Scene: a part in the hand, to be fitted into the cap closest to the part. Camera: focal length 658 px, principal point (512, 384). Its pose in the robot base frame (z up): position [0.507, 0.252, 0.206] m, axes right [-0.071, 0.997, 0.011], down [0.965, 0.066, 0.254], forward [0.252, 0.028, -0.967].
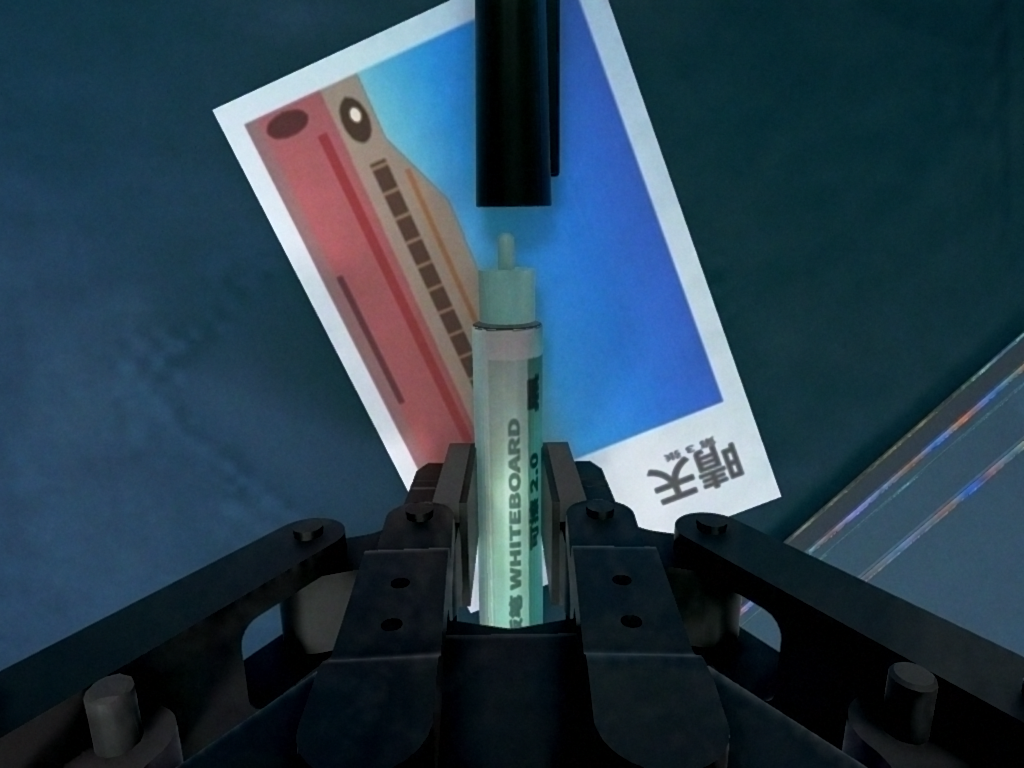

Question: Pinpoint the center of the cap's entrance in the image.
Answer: (513, 206)

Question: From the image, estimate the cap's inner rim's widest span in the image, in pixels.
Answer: 64 px

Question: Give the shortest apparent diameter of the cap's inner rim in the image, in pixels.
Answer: 0 px

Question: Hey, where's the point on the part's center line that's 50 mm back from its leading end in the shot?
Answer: (508, 450)

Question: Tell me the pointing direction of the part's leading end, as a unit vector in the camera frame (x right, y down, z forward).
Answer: [-0.01, -0.97, -0.25]

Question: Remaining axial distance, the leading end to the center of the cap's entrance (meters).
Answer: 0.0054 m

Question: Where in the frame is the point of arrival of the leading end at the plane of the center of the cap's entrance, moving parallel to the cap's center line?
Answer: (505, 206)

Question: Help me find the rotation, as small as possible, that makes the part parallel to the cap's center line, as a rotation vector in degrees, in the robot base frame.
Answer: [0, 1, 0]

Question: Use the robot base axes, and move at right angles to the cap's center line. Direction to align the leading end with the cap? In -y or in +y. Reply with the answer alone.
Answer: +y

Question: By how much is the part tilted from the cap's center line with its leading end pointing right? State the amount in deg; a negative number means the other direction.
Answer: 0

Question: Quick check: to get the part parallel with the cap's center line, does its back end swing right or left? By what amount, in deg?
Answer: 0 degrees

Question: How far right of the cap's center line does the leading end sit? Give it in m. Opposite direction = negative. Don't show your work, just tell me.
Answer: -0.0018

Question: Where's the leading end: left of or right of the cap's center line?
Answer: left

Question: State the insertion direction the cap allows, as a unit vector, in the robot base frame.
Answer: [-1.00, -0.09, 0.00]
